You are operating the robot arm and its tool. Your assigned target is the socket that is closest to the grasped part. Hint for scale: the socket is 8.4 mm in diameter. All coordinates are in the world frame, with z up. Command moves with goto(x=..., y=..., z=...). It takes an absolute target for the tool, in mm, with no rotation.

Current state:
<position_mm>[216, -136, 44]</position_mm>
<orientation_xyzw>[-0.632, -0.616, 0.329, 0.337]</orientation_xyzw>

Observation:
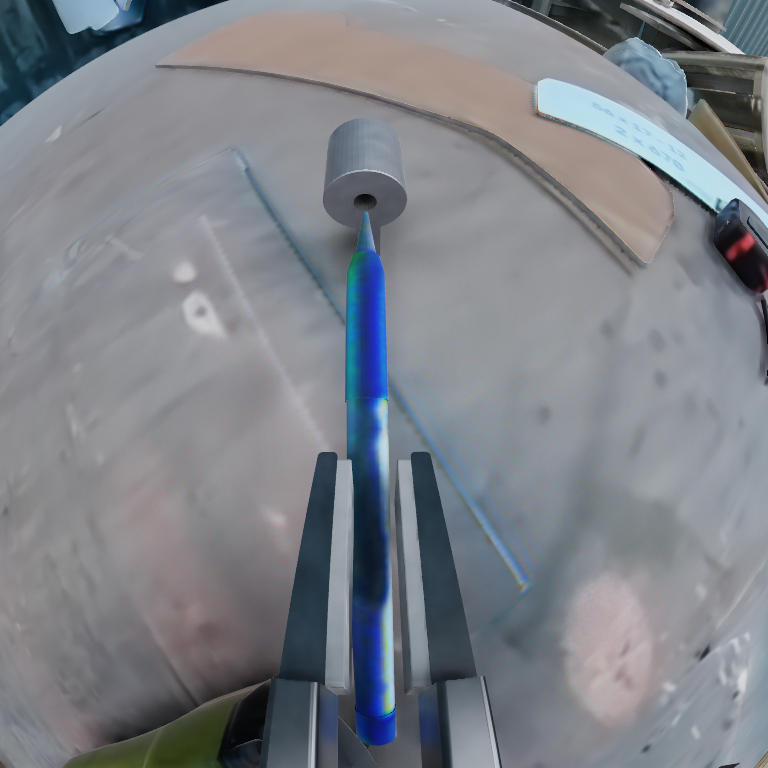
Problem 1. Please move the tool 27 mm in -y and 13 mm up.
goto(x=216, y=-163, z=57)
